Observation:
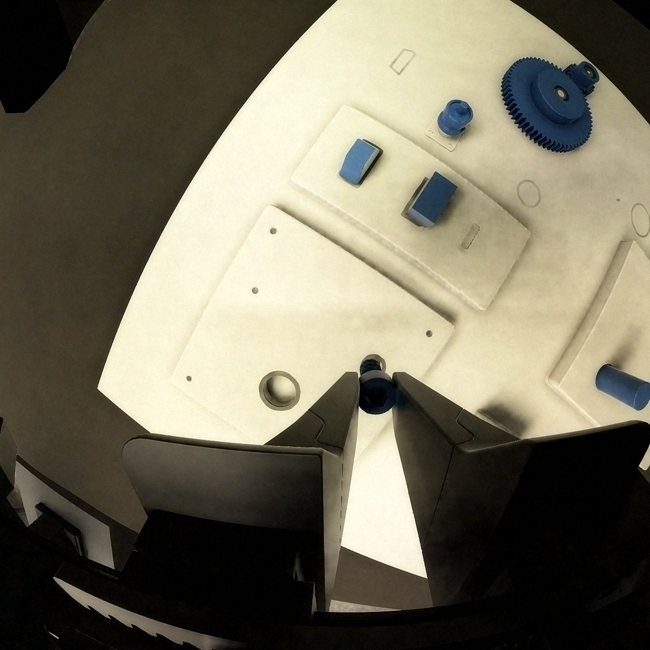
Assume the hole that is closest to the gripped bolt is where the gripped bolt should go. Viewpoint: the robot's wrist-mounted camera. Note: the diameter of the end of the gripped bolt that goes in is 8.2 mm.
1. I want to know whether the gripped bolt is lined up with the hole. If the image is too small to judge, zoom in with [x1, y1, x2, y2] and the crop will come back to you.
[310, 310, 410, 410]
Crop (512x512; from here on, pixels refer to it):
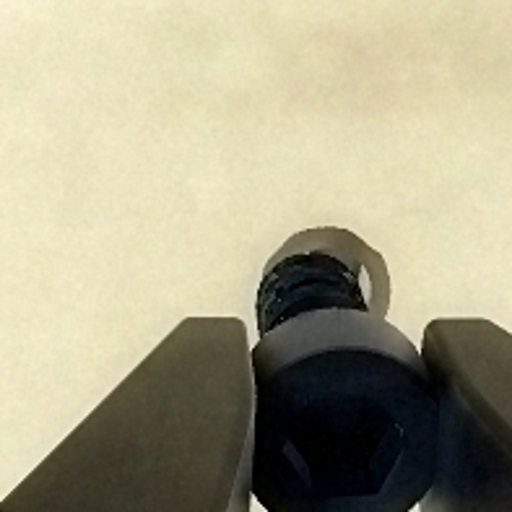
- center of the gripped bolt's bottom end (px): [308, 301]
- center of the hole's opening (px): [325, 292]
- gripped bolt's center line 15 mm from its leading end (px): [325, 370]
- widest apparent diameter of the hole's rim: 91 px
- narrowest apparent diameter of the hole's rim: 87 px
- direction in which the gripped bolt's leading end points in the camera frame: [0.05, -0.19, 0.98]
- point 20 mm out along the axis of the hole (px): [344, 358]
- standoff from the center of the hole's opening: 32.2 mm
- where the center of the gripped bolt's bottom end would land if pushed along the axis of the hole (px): [284, 204]
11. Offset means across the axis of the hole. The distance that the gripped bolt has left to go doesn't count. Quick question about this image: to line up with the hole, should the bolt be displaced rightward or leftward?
It should be displaced rightward.
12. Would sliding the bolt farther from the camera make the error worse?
No
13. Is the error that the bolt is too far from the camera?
No
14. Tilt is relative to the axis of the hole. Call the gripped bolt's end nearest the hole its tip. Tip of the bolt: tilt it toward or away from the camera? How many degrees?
Away, 1.8°
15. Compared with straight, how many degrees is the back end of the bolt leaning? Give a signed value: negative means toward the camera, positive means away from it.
+1.8°
